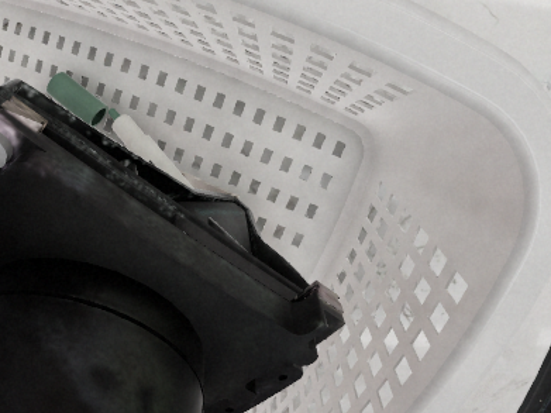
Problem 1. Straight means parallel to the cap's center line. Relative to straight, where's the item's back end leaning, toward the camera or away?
It's leaning toward the camera.

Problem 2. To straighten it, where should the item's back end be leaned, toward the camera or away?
It should be leaned away from the camera.

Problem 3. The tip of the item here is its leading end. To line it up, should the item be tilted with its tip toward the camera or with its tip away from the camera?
Tilt it 11° with its tip toward the camera.

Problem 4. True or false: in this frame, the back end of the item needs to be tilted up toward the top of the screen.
True

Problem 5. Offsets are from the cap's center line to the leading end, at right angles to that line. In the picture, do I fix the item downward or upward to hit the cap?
Fix it downward in the picture.

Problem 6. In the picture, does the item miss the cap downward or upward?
It misses upward in the picture.

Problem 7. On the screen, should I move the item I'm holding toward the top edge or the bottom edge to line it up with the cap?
bottom
